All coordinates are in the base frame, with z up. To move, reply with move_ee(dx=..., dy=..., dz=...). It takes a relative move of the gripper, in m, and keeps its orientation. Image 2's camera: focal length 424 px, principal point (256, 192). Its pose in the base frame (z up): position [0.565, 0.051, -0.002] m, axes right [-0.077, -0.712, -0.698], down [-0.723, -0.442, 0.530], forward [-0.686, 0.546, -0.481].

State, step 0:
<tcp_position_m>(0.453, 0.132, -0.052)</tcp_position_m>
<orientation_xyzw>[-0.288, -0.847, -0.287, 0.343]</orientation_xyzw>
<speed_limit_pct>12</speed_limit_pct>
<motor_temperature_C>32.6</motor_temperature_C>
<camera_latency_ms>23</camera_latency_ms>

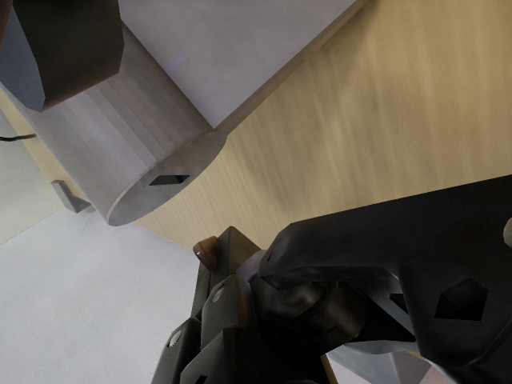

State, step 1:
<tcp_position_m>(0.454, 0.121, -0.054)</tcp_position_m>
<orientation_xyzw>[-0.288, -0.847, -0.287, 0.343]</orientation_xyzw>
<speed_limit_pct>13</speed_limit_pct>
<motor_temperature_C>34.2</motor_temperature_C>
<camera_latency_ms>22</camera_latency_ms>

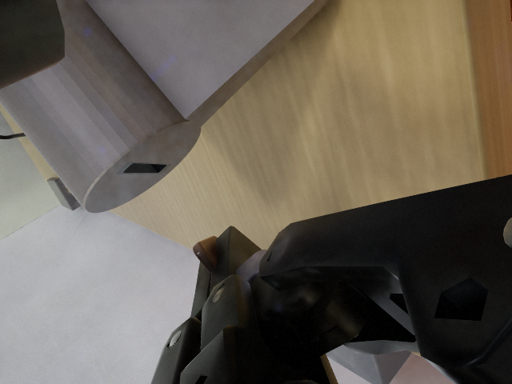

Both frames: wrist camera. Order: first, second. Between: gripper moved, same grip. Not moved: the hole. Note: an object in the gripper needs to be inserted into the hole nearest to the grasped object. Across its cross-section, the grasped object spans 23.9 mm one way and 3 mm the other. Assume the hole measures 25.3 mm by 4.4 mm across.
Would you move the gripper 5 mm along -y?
move_ee(dx=0.000, dy=-0.005, dz=0.000)
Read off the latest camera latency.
22 ms
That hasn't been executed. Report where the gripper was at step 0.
(0.453, 0.132, -0.052)
